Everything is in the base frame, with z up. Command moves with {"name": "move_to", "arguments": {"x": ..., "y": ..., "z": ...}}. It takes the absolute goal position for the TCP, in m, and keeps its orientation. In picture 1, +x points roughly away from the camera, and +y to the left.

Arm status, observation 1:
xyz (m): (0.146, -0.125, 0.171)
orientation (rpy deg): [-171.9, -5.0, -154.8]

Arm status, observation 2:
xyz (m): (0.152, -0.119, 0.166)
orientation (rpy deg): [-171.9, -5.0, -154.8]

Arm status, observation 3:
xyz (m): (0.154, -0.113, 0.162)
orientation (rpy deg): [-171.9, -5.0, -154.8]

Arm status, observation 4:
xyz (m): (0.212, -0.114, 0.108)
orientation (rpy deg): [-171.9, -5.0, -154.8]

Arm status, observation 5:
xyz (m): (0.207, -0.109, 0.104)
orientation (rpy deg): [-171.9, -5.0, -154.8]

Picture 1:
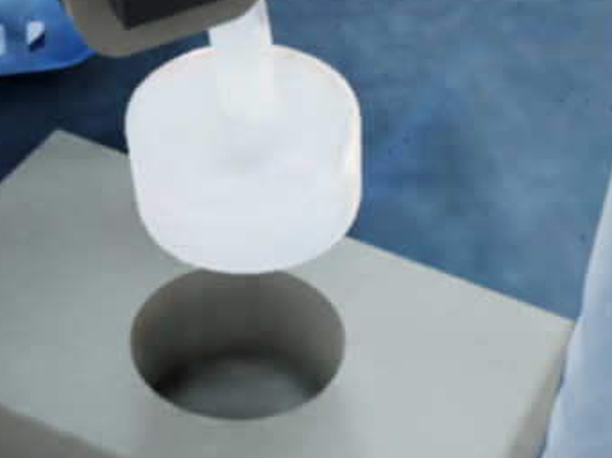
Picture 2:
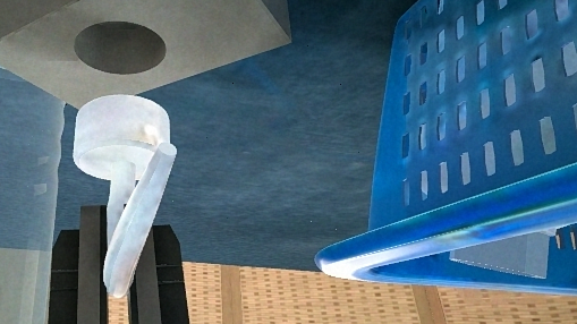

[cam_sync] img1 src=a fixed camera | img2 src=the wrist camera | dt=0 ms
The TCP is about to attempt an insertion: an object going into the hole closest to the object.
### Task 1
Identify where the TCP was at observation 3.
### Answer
(0.154, -0.113, 0.162)

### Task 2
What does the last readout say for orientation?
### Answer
[-171.9, -5.0, -154.8]

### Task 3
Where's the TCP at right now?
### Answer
(0.207, -0.109, 0.104)

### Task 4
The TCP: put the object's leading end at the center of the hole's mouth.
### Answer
{"name": "move_to", "arguments": {"x": 0.204, "y": -0.108, "z": 0.079}}
